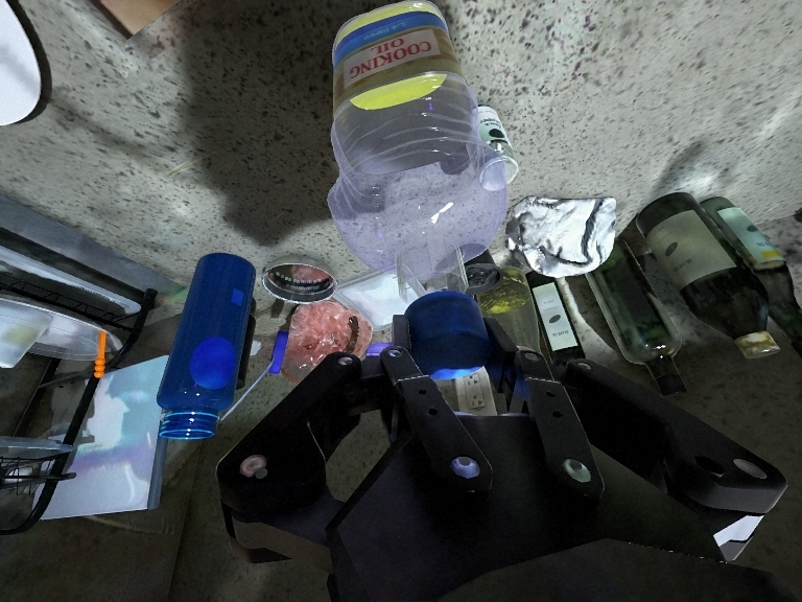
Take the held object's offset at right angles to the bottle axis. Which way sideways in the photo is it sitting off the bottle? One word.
right

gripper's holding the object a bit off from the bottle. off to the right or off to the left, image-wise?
to the right

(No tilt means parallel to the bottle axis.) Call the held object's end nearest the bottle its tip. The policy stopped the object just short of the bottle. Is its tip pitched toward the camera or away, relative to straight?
Its tip is pitched away from the camera.

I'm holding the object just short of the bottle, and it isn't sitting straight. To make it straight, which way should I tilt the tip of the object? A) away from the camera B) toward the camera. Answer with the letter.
B

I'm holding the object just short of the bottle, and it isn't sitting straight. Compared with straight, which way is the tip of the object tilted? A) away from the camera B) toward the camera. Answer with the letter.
A

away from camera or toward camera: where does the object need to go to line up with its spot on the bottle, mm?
toward camera, 12.7 mm

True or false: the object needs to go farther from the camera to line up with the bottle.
False

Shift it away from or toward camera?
Toward
